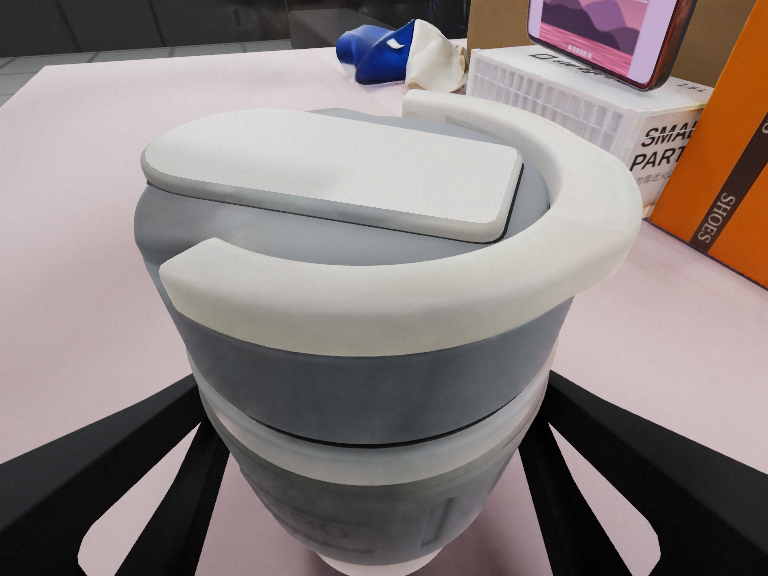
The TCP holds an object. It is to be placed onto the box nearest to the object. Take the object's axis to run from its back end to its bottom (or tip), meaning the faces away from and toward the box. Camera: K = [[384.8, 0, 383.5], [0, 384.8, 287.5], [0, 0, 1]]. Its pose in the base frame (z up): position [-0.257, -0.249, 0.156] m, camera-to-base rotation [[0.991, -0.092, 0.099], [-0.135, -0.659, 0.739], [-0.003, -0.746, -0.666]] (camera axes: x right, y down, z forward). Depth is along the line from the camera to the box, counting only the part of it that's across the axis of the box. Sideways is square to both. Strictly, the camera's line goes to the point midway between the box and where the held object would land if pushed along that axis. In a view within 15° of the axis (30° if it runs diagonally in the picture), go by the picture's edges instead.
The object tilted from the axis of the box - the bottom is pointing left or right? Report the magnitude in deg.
right, 5°
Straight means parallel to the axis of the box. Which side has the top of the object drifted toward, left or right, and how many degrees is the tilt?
Left, 5°
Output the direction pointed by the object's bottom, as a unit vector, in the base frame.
[0.17, 0.09, -0.98]
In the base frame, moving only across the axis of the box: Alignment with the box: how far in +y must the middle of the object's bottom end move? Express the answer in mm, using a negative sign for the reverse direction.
+8.2
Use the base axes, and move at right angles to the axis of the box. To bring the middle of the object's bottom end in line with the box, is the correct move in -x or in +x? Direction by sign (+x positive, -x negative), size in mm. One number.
+8.0
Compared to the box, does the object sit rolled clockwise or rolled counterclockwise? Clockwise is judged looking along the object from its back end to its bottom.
clockwise
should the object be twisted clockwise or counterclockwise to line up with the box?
counterclockwise
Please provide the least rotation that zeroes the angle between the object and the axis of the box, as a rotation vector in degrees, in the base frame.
[-5, 10, 0]
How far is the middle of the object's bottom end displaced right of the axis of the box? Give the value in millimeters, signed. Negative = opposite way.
-2.4
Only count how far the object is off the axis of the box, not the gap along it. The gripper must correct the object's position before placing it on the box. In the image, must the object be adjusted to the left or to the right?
To the right
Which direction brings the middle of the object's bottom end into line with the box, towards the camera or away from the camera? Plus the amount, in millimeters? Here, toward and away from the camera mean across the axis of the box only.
Unclear from this view: probably between 9.0 mm away and 25.0 mm away. I'd look again from closer, or from another side.
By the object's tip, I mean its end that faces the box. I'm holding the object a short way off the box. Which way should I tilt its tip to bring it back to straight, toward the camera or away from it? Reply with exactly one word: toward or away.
toward
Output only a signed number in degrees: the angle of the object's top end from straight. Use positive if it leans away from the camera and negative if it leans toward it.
-9
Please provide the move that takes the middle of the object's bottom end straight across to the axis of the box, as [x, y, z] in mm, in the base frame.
[8.0, 8.2, 0.0]
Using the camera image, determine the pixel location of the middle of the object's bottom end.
(582, 62)
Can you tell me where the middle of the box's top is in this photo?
(583, 68)
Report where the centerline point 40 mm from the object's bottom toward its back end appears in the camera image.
(593, 5)
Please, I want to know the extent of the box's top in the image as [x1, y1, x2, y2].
[471, 43, 744, 112]
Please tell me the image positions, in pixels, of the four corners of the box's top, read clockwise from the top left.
(471, 50), (550, 43), (744, 95), (639, 112)
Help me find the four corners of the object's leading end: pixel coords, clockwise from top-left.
(529, 42), (538, 39), (653, 90), (641, 93)
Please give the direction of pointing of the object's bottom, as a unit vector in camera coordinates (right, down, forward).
[0.16, 0.66, 0.73]
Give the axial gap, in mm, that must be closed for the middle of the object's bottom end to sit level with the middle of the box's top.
6.6 mm
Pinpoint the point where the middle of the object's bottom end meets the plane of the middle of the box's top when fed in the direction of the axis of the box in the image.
(579, 71)
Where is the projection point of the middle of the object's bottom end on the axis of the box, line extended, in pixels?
(586, 60)
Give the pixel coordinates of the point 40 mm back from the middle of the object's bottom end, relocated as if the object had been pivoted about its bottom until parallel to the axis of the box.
(599, 3)
